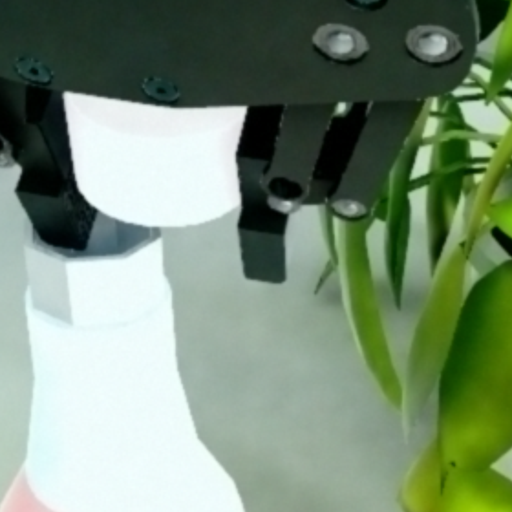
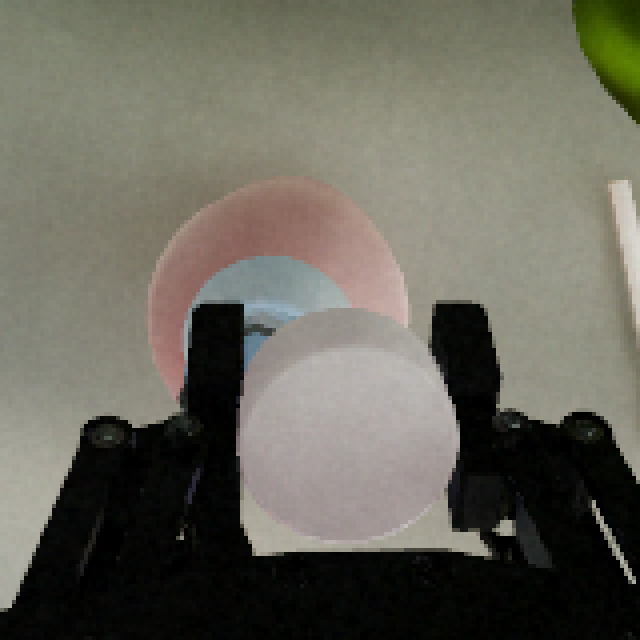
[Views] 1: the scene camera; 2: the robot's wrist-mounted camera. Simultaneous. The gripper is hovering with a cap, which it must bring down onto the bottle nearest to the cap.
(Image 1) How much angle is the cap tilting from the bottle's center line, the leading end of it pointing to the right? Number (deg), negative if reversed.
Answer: 1
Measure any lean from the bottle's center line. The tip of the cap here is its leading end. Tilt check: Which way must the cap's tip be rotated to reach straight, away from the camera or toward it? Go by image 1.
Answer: The tip must be rotated 11° toward the camera.
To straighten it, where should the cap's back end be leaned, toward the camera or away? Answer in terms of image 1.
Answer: It should be leaned away from the camera.
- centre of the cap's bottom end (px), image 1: [166, 171]
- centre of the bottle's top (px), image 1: [92, 227]
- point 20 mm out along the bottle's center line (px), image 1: [82, 119]
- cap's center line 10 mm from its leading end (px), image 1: [163, 120]
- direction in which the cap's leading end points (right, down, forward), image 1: [-0.10, 0.69, 0.72]
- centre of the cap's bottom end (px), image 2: [342, 404]
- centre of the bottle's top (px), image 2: [256, 401]
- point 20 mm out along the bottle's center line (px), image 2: [248, 430]
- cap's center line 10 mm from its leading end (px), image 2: [346, 431]
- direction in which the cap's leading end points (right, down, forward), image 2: [-0.04, -0.18, 0.98]
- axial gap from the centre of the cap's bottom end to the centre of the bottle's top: 11.6 mm
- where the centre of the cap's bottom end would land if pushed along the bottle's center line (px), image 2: [340, 388]
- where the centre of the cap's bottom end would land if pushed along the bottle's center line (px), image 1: [169, 231]
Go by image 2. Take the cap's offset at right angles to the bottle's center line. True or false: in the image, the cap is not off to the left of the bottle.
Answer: True
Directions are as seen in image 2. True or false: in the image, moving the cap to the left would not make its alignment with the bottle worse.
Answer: True
